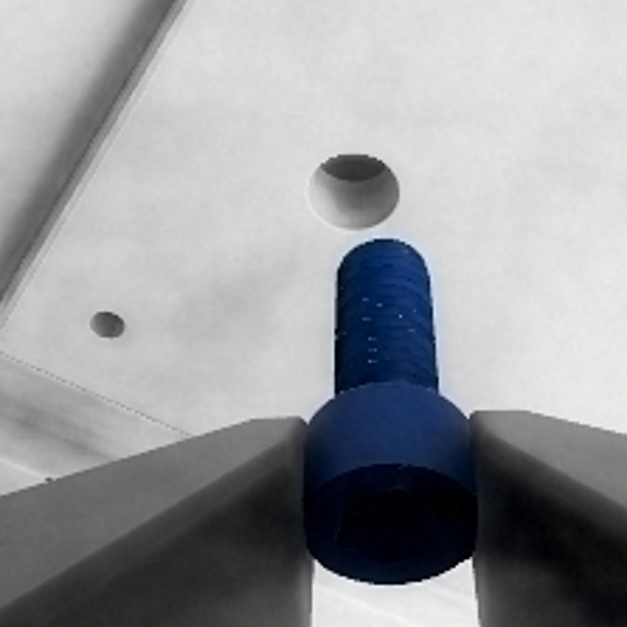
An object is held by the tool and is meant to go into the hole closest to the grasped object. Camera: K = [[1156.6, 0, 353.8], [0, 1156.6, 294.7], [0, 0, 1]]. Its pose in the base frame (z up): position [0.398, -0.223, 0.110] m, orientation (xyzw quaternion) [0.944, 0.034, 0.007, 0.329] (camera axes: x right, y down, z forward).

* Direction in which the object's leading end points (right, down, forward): [0.00, -0.62, 0.79]
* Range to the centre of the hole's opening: 11.5 cm
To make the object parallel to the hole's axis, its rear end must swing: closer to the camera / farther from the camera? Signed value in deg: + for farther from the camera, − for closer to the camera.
0
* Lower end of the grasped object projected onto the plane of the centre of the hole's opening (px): (381, 170)
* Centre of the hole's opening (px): (353, 193)
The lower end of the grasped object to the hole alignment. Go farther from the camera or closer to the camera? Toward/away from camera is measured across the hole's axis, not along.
Farther
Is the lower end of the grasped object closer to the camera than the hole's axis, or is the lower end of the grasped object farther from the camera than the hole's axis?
Closer
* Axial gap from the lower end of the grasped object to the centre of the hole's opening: 17.0 mm
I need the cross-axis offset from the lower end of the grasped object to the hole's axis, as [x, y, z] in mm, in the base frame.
[-2.6, -2.9, 0.0]
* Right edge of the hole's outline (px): (398, 193)
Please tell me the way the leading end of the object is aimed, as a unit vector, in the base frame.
[-0.01, -0.01, -1.00]
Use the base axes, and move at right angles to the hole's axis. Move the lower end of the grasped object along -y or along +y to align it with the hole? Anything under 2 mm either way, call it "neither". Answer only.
-y
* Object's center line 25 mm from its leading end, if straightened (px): (387, 496)
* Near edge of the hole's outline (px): (352, 154)
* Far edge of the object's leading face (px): (382, 313)
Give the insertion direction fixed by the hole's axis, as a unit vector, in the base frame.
[0.00, 0.00, -1.00]
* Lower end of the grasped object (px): (383, 276)
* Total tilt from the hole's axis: 1 deg
